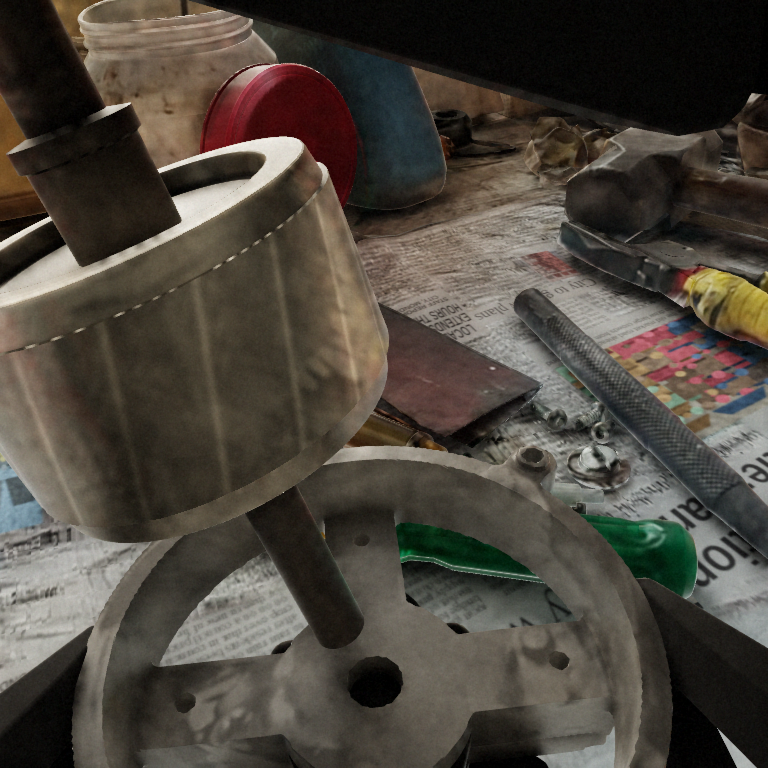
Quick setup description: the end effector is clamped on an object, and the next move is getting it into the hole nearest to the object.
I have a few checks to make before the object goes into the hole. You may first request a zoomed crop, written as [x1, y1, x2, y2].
[190, 478, 480, 768]
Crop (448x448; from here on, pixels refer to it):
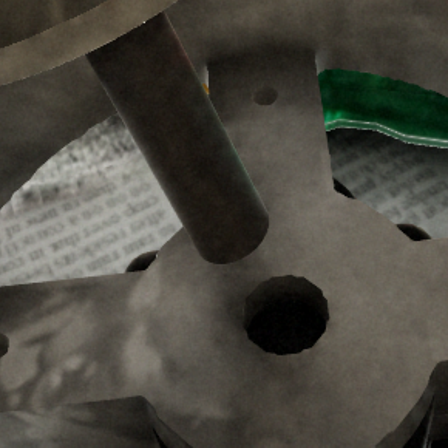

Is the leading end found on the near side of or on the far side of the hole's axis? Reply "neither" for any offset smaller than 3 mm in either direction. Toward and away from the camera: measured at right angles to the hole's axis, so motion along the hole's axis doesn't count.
far side

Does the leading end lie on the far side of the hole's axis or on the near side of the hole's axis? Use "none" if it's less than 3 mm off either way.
far side

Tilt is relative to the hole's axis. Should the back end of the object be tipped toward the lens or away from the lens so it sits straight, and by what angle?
Toward the lens, 7°

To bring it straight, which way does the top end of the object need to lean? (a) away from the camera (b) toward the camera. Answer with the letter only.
b

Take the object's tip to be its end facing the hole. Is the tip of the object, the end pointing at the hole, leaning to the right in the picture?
Yes

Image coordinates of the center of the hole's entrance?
[285, 313]

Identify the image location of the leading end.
[232, 230]

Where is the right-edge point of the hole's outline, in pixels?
[327, 308]

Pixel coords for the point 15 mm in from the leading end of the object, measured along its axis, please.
[175, 125]

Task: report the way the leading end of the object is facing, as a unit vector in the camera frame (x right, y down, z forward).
[0.32, 0.81, 0.49]

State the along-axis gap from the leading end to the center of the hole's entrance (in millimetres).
5

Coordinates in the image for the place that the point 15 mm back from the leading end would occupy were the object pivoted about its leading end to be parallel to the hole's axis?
[220, 129]

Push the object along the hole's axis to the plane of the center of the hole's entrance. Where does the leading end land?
[235, 258]

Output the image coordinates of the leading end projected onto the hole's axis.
[283, 286]
